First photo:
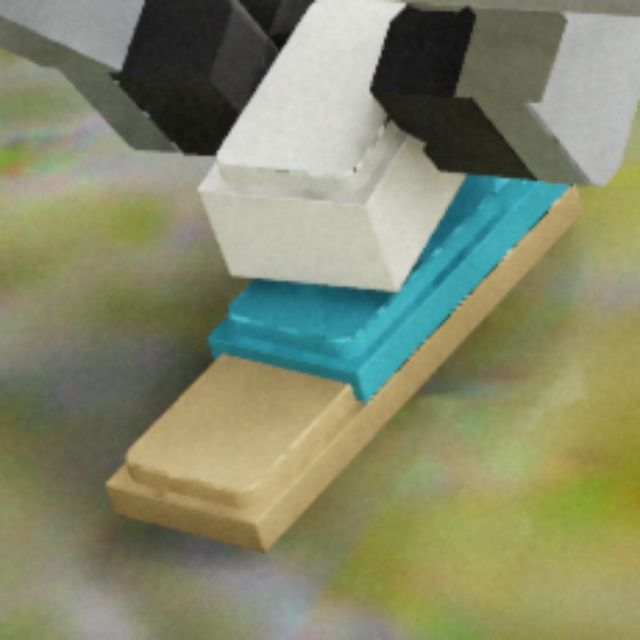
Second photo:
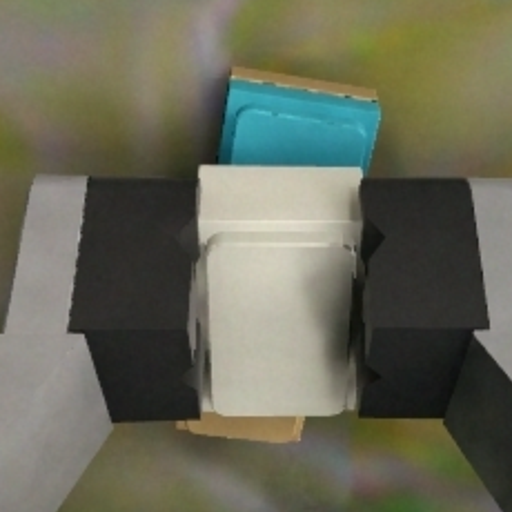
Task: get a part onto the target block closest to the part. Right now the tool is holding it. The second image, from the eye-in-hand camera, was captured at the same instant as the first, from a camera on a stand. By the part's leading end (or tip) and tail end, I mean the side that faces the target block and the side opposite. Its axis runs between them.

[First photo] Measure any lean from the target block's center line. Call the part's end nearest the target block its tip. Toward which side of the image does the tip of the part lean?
Right
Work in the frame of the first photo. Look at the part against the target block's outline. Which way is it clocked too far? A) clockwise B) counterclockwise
B
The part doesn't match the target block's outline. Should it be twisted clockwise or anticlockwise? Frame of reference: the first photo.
clockwise
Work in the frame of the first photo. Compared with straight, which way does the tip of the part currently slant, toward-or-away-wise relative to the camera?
Away from the camera
